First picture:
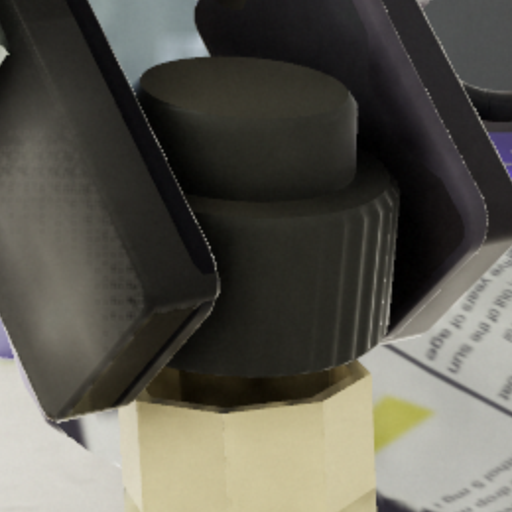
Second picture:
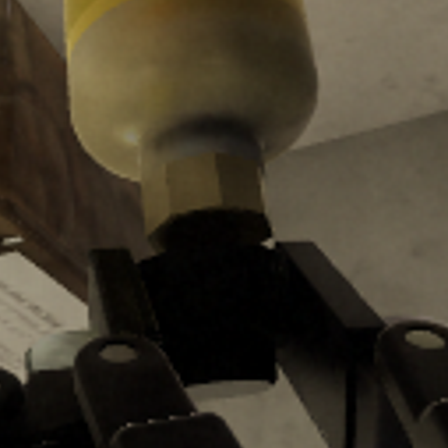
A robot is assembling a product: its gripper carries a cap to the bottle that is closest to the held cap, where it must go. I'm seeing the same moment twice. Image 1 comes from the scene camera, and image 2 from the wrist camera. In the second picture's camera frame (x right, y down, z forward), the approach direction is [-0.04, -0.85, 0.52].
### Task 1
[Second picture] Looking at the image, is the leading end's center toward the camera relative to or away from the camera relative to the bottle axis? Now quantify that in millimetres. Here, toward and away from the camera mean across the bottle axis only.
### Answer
away, 0.3 mm

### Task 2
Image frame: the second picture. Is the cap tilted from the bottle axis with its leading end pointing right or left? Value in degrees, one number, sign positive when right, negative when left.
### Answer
0

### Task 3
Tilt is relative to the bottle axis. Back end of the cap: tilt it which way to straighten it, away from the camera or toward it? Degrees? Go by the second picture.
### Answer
Toward the camera, 9°

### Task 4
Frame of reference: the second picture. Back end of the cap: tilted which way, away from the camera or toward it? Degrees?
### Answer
Away from the camera, 9°
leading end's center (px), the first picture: (227, 315)
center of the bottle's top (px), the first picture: (241, 373)
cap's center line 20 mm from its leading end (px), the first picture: (244, 92)
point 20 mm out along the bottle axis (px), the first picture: (230, 147)
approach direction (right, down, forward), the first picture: [0.06, 0.98, 0.20]
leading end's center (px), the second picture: (203, 268)
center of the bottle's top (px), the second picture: (210, 236)
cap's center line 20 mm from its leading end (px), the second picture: (219, 387)
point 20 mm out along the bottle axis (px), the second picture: (225, 347)
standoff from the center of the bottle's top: 5.6 mm
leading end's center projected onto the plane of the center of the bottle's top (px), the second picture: (200, 238)
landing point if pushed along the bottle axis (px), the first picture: (231, 378)
